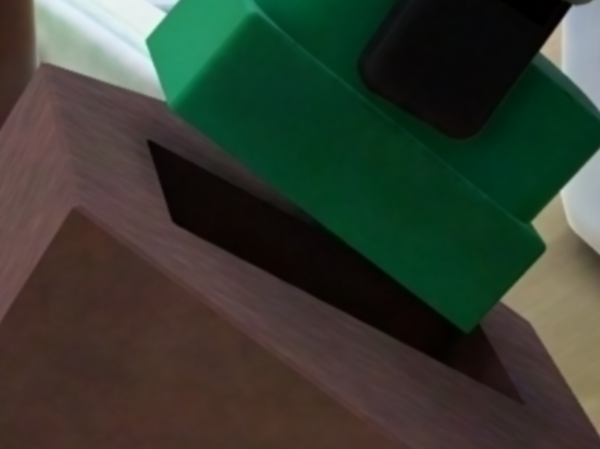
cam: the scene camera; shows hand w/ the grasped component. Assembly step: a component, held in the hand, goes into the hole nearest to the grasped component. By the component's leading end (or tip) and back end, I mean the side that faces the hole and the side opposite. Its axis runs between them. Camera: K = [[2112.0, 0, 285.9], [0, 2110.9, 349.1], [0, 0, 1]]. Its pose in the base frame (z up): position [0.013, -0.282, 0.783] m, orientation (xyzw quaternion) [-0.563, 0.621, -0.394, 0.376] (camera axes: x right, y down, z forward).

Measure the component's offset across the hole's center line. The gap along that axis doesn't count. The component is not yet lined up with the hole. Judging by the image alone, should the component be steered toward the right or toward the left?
Toward the right
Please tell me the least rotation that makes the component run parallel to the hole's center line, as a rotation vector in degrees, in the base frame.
[-8, -1, -1]
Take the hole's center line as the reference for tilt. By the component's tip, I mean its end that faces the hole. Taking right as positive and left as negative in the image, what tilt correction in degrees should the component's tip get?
8°
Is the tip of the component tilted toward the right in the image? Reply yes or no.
no
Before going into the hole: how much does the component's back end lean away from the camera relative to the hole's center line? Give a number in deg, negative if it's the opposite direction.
3
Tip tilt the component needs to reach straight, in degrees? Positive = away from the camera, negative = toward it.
+3°
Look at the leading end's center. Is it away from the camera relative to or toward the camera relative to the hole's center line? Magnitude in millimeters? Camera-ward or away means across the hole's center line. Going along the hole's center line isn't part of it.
Away, 9.1 mm
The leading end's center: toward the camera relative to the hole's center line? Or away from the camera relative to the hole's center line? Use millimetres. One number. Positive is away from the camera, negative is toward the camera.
9.1
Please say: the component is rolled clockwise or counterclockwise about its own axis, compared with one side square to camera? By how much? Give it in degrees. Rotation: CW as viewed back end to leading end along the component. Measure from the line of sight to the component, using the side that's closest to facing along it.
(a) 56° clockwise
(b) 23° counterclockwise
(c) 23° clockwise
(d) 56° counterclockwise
b
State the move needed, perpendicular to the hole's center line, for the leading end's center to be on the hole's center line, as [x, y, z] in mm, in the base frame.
[-11.9, -6.7, -4.6]
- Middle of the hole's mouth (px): [334, 271]
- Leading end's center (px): [306, 186]
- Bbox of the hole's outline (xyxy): [145, 137, 526, 407]
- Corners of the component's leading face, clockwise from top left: [144, 38], [424, 253], [469, 335], [169, 108]
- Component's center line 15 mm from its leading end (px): [369, 116]
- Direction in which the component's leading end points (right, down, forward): [-0.65, 0.72, 0.24]
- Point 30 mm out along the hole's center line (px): [442, 113]
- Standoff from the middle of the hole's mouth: 6.4 mm
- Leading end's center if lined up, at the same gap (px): [357, 238]
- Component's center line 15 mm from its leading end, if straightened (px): [358, 109]
